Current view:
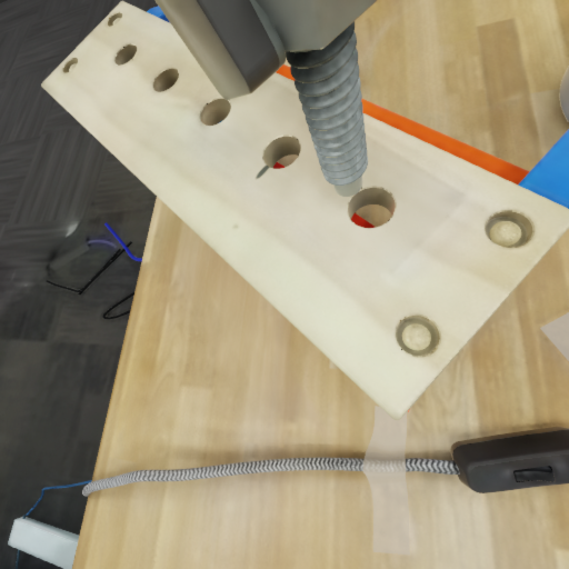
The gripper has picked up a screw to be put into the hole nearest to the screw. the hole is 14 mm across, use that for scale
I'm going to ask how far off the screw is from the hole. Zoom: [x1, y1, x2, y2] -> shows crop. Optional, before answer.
[250, 50, 490, 290]
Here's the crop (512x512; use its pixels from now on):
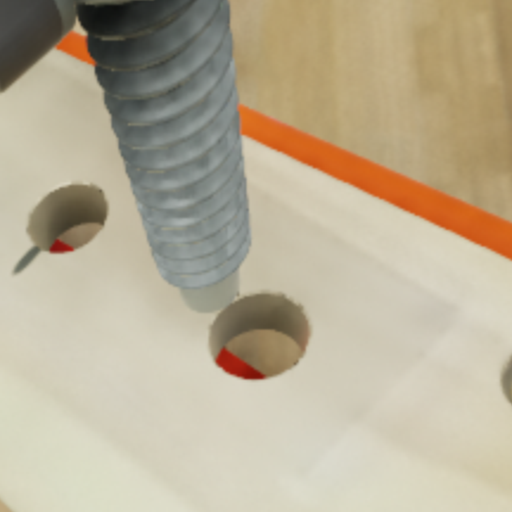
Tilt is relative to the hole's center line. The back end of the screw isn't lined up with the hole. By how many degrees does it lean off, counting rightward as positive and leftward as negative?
-2°
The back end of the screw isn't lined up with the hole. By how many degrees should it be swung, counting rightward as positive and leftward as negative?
+2°
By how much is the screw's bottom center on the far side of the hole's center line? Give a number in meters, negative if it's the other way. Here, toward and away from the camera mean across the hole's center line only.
-0.001
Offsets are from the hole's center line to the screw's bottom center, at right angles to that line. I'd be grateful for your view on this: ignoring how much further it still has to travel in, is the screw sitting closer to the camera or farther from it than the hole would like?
closer
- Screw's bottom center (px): (210, 290)
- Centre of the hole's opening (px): (258, 334)
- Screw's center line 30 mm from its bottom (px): (164, 67)
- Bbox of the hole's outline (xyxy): [208, 292, 310, 378]
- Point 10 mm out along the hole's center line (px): (257, 293)
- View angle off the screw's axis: 37°
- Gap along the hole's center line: 0.014 m
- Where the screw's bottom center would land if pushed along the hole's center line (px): (217, 346)
